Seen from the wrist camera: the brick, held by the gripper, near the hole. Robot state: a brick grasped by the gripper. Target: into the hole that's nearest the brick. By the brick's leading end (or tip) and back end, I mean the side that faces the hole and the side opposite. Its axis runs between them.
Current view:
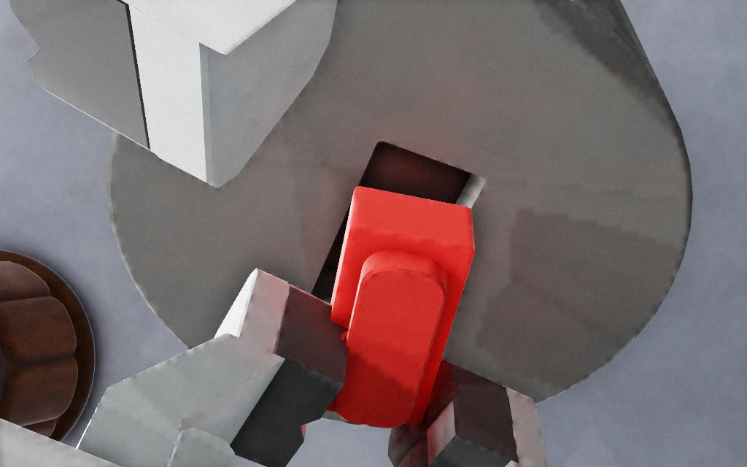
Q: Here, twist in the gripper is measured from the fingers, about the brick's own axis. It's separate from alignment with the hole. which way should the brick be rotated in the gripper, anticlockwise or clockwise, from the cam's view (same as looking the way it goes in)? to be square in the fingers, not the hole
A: clockwise

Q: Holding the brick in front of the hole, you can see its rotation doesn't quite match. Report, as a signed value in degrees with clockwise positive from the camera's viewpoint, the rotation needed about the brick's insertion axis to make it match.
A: +10 degrees

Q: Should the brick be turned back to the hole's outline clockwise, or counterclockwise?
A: clockwise

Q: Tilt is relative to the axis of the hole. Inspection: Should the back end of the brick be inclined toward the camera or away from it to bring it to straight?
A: The back end should be inclined 5° away from the camera.

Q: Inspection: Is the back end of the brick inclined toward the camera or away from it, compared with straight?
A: The back end is inclined 5° toward the camera.

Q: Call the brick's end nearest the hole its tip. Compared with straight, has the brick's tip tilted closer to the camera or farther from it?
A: Farther from the camera.
